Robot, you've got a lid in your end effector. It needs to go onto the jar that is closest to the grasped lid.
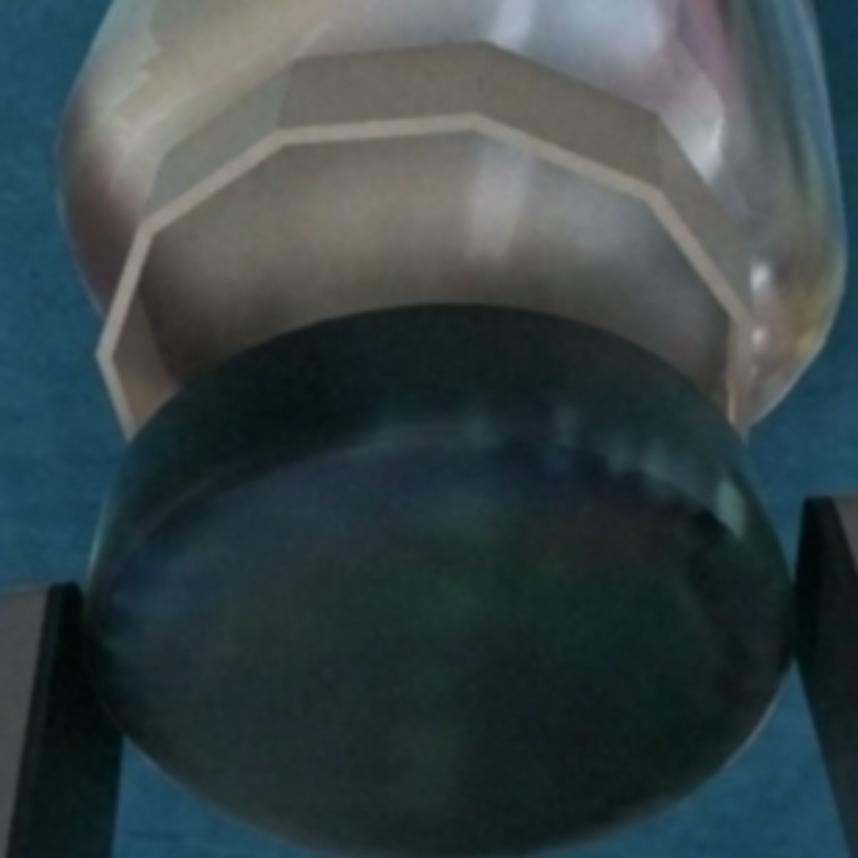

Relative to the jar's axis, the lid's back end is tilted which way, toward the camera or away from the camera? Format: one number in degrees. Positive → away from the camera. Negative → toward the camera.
-2.0
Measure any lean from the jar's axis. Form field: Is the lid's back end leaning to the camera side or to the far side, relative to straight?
The back end leans 2.0° to the camera side.
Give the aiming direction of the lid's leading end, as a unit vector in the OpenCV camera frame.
[0.01, -0.74, 0.67]
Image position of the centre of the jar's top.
[420, 405]
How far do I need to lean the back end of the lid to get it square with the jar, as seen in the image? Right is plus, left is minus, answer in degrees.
-7.4°
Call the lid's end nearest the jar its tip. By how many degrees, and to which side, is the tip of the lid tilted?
7.4° to the left
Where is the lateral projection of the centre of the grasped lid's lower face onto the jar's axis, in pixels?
[414, 452]
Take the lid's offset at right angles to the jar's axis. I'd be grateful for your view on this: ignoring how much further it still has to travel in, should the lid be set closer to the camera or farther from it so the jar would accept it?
closer
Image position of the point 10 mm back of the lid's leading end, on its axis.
[436, 656]
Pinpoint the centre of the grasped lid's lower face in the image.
[431, 579]
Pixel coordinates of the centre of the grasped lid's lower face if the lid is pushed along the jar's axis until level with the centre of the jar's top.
[437, 533]
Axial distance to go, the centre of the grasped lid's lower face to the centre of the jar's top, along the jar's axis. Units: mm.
6.4 mm
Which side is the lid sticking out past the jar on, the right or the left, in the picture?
right
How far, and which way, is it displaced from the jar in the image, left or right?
3.1 mm right
